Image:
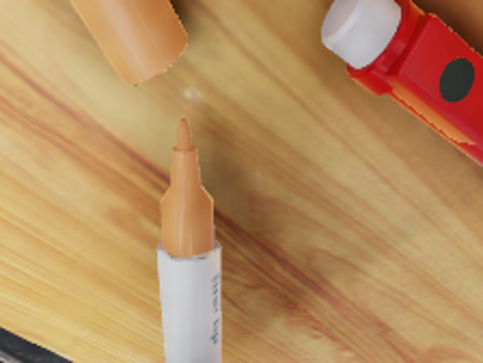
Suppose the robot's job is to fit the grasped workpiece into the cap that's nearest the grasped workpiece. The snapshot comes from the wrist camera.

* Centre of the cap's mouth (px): [155, 60]
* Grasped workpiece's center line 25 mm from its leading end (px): [188, 249]
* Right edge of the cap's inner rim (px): [183, 39]
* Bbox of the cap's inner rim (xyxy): [127, 37, 184, 83]
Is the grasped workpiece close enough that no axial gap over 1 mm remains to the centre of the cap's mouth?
No
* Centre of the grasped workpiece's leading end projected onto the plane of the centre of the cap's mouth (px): [150, 64]
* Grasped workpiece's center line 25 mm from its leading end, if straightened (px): [243, 218]
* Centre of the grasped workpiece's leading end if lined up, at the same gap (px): [187, 114]
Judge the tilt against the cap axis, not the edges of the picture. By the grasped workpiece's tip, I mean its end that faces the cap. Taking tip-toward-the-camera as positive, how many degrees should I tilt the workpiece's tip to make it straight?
9 degrees
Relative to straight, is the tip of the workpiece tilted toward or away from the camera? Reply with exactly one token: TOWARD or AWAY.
AWAY
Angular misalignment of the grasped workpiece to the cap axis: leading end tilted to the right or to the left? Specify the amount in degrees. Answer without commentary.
Right, 30°
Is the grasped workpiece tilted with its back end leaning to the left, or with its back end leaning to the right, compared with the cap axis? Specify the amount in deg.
Left, 30°
